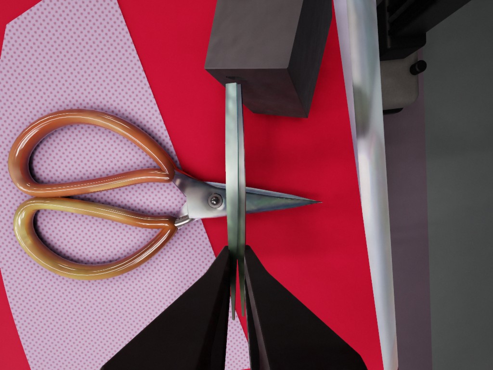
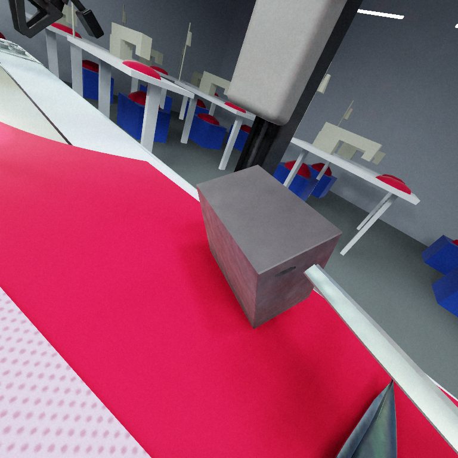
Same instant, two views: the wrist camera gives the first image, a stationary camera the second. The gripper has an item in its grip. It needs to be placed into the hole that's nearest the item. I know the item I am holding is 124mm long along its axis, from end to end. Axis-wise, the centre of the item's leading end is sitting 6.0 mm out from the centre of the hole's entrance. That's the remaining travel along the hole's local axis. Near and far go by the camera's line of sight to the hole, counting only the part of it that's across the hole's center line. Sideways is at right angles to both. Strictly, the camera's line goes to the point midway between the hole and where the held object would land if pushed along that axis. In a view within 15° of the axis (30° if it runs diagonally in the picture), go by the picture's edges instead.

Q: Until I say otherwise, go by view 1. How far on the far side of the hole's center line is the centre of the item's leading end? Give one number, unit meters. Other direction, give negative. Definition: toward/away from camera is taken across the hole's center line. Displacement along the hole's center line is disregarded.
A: -0.0090

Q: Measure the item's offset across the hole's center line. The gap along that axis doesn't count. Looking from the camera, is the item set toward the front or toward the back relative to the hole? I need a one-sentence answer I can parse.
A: It is set toward the front.

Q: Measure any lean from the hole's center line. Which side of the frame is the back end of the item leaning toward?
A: Right

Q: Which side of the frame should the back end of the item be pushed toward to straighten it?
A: Left

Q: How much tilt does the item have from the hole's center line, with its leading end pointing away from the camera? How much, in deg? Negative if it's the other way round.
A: -7

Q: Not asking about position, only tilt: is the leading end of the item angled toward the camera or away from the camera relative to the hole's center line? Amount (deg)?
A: Toward, 7°
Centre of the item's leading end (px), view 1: (233,83)
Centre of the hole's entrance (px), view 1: (236,78)
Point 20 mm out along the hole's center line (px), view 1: (227,121)
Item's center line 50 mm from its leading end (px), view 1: (235,196)
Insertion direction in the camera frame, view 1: [0.22, -0.97, -0.08]
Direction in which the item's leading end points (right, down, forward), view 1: [-0.01, -0.97, -0.24]
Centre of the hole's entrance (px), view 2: (285,271)
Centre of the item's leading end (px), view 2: (309,267)
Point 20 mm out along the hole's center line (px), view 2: (324,319)
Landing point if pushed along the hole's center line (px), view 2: (298,255)
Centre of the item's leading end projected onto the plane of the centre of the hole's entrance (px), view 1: (236,68)

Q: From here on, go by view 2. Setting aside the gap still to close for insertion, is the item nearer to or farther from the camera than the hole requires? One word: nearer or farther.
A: nearer
